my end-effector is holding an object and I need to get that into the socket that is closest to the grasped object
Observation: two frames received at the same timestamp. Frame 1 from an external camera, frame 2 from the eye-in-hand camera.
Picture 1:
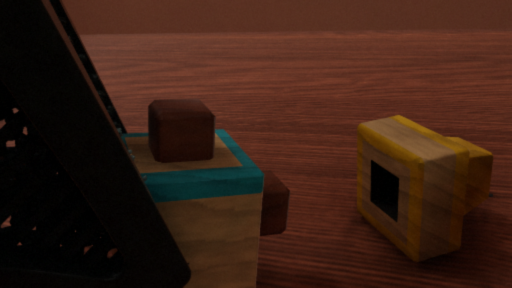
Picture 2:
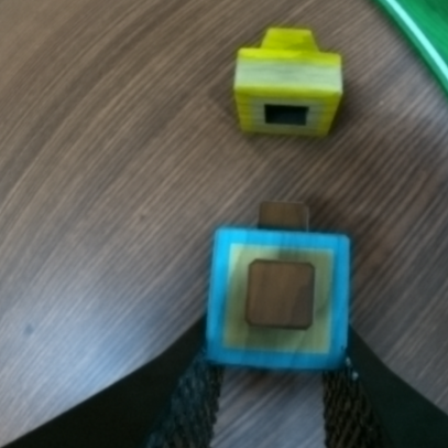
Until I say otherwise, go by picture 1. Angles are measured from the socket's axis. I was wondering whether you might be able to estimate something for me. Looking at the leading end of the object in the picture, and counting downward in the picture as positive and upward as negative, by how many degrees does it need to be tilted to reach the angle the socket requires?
-7.5°

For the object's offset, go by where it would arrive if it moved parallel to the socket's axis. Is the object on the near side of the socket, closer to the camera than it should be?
Yes

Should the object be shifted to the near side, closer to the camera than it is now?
No

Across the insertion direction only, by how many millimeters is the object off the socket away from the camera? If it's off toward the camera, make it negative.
-3 mm

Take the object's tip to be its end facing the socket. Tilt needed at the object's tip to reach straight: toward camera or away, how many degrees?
Toward, 4.1°

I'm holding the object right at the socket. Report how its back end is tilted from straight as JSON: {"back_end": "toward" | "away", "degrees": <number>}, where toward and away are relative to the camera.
{"back_end": "toward", "degrees": 4.1}

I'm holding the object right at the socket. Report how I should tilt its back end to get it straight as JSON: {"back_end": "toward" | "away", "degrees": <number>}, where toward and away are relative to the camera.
{"back_end": "away", "degrees": 4.1}

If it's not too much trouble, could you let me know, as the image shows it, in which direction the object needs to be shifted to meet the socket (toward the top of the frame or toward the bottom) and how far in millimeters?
Toward the bottom of the frame, 4 mm

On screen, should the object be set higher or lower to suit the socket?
lower
